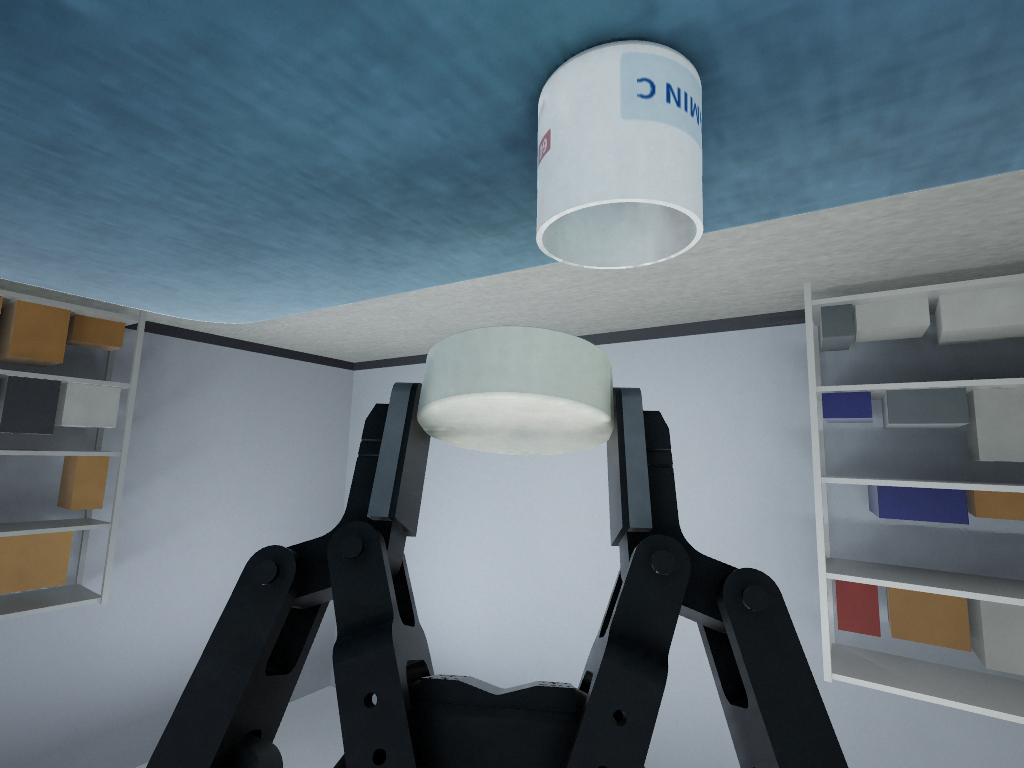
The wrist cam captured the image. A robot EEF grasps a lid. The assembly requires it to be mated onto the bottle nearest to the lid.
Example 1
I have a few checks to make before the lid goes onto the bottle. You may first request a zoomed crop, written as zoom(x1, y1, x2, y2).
zoom(300, 0, 880, 580)
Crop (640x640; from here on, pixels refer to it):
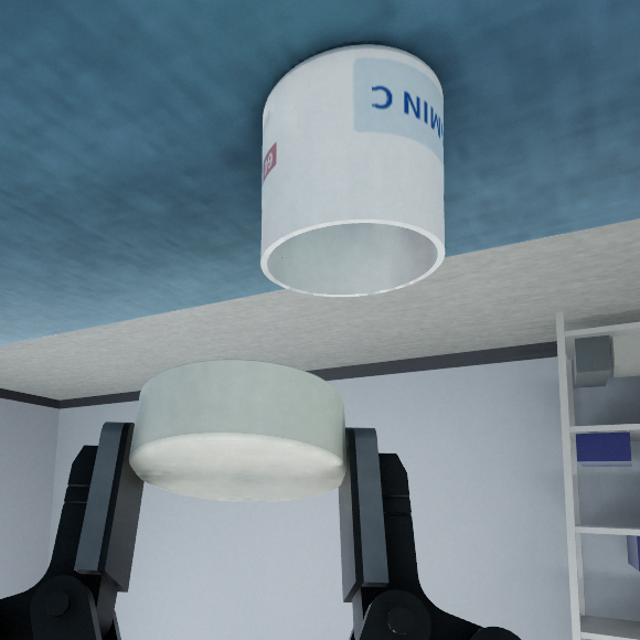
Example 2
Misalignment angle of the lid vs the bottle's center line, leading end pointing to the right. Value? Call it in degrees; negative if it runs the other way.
0
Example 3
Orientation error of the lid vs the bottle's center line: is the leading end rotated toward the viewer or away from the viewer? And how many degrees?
14° away
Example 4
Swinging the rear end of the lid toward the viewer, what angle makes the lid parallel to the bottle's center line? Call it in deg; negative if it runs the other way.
-14
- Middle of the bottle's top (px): (349, 264)
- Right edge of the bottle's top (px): (442, 262)
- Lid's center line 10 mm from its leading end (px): (239, 442)
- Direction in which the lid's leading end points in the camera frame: [0.05, -0.93, 0.37]
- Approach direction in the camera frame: [0.03, -0.99, 0.14]
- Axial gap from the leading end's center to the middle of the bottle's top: 40.2 mm
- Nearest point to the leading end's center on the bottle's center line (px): (349, 409)
